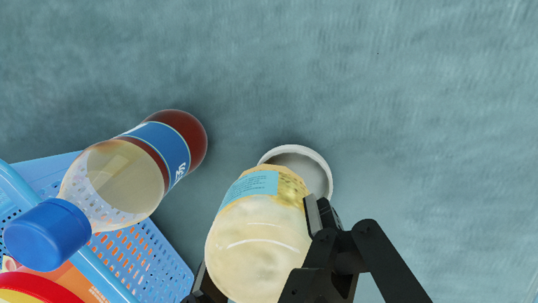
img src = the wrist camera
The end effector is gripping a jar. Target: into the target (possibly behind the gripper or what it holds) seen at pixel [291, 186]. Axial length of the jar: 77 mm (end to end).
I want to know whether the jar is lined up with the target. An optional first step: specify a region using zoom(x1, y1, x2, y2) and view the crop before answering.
zoom(150, 63, 390, 303)
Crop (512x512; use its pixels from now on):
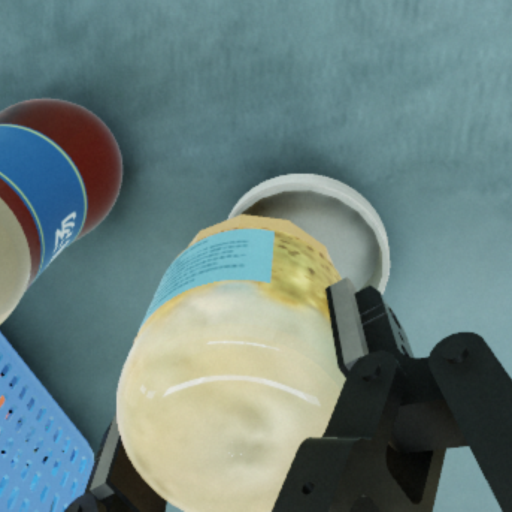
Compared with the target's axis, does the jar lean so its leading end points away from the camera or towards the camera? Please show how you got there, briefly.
If it were straight, the jar would be seen about 33° from end-on
It's seen about 29° from end-on
Its tail end leans 33 - 29 = 4° towards the camera, so its leading end points away from the camera
=> Away
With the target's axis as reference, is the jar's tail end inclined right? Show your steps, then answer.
Leading end at (255, 294)
50 mm back along its center line: (245, 379)
If it were straight, that would be at (229, 387)
The difference has a component of 13.9 px right
At about 3.47 px/mm, that's 13.9 / 3.47 = 4.0 mm
Its tail end leans asin(4.0 / 50) = 5° that way, so its leading end points left
=> Yes
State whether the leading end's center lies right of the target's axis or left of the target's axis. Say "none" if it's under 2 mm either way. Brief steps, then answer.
Leading end at (255, 294), target at (301, 263)
Gap along the axis ≈ 26.8 mm
Pushed straight in, it lands at (265, 259)
Its miss has a component of 35.8 px left
Scale that way ≈ 2.47 px/mm
Offset = 35.8 / 2.47 = 14.5 mm
=> Left
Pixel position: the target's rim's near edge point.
(318, 192)
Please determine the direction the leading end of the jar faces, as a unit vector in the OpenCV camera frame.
[0.06, -0.32, 0.95]
